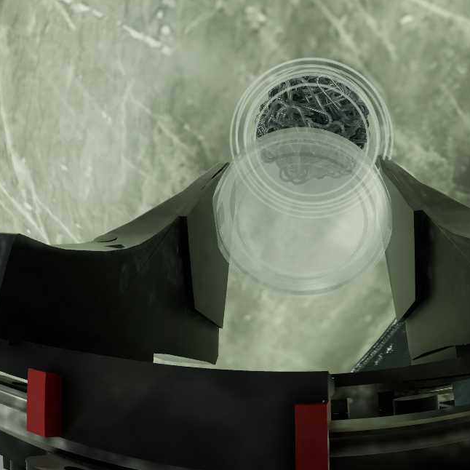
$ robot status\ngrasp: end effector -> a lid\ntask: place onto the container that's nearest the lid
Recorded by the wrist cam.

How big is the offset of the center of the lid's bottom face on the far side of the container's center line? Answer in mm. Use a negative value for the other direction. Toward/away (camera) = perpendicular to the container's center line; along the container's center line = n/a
22
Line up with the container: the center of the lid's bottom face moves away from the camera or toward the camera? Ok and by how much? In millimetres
22 mm toward
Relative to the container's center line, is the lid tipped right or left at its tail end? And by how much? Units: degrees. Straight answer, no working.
1 deg right
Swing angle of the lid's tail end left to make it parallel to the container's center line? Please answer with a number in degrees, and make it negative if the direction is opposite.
1
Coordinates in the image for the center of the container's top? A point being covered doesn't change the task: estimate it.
(311, 142)
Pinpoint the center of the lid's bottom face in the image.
(302, 210)
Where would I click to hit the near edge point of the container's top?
(319, 73)
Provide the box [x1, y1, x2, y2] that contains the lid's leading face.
[219, 126, 386, 279]
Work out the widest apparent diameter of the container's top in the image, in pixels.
136
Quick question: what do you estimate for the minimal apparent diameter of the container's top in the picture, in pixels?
131
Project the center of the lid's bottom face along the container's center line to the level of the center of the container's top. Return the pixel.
(303, 199)
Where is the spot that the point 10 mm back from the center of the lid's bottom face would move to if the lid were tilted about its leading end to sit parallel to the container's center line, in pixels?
(301, 222)
